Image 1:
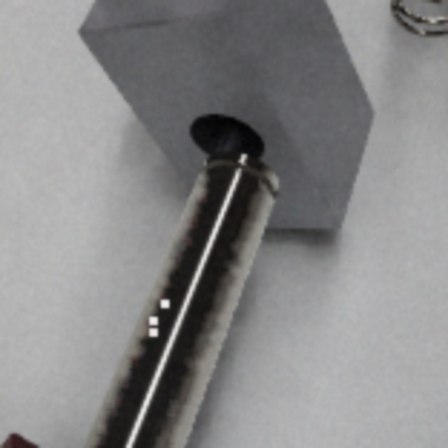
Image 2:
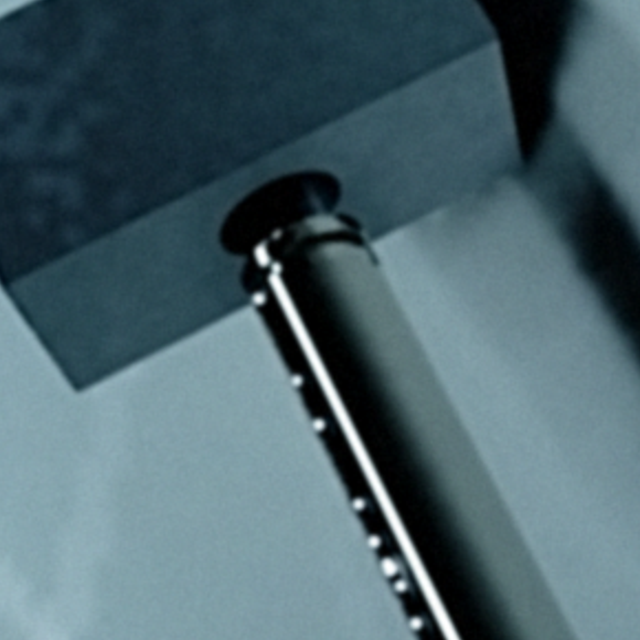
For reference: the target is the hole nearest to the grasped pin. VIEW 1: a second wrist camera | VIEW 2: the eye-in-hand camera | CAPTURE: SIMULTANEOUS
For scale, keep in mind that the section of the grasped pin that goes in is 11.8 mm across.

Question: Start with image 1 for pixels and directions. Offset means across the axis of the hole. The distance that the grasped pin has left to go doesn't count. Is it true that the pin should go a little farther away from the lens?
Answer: Yes

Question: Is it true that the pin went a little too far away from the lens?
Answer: No

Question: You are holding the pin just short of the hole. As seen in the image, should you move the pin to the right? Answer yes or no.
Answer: No

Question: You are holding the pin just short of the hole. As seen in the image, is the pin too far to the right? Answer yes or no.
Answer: Yes

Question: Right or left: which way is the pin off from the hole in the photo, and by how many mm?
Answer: Right, 4.1 mm
